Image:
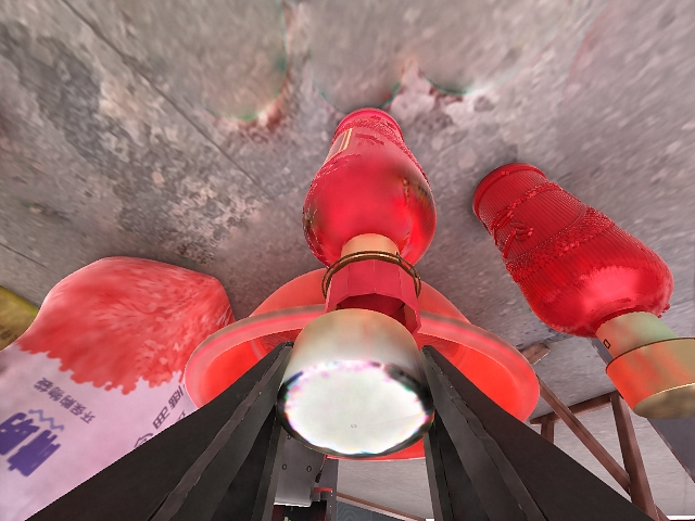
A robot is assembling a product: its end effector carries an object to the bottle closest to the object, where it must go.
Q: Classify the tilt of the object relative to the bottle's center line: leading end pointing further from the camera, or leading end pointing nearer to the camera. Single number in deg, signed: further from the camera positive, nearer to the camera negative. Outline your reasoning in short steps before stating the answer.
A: Leading end at [355, 357]
20 mm back along its center line: [353, 409]
If it were straight, that would be at [353, 417]
The difference has a component of 5.6 px nearer to the camera
At about 1.27 px/mm, that's 5.6 / 1.27 = 4.4 mm
Its rear end leans asin(4.4 / 20) = 13° that way, so its leading end points further from the camera
Answer: 13
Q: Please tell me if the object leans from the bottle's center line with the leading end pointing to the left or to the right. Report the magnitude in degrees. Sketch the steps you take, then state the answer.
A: Leading end at [355, 357]
20 mm back along its center line: [353, 409]
If it were straight, that would be at [353, 417]
The difference has a component of 0.6 px to the right
At about 3.29 px/mm, that's 0.6 / 3.29 = 0.2 mm
Its rear end leans asin(0.2 / 20) = 1° that way, so its leading end points to the left
Answer: 1° left
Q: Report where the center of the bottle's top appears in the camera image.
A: [371, 324]
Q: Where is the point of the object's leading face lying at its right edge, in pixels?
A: [418, 358]
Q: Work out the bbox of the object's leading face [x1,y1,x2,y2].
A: [293, 307, 418, 397]
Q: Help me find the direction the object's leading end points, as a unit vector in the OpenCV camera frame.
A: [0.05, -0.46, 0.89]
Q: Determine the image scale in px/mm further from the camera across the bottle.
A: 1.5
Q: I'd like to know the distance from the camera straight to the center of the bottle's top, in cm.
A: 11.1 cm
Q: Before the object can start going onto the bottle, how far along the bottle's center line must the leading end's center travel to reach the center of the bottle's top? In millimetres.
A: 14.9 mm
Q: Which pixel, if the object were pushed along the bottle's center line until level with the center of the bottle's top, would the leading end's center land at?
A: [356, 323]
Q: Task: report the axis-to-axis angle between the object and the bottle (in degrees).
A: 13
